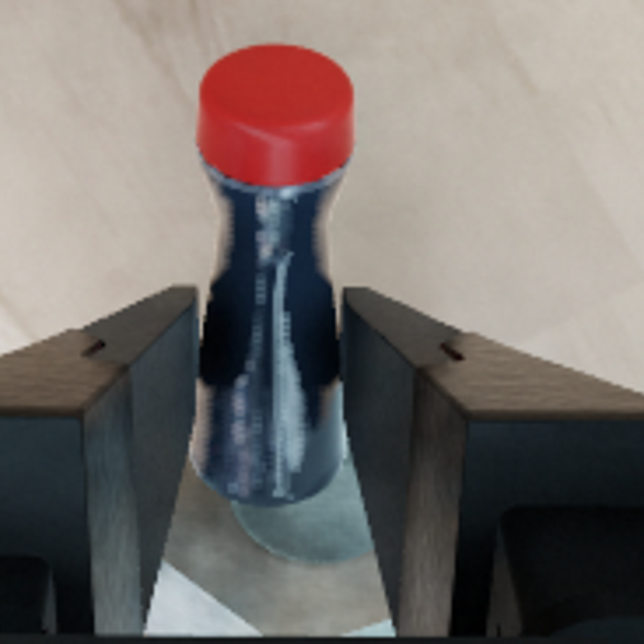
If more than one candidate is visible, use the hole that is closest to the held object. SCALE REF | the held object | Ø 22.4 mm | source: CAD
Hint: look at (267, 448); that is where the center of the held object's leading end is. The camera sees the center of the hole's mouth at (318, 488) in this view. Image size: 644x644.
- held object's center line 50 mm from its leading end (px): (274, 171)
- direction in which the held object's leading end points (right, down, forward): [-0.02, 0.72, 0.69]
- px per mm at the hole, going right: 7.0
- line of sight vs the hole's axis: 35 degrees
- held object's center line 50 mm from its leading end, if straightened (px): (268, 192)
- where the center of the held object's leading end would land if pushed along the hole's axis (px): (267, 472)
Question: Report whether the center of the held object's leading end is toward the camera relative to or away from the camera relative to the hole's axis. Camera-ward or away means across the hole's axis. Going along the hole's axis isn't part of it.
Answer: away
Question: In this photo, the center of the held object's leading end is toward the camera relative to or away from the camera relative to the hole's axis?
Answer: away
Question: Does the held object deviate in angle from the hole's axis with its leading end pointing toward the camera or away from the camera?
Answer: toward
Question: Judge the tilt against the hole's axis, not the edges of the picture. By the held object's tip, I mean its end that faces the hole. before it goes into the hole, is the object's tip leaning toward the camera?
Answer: yes
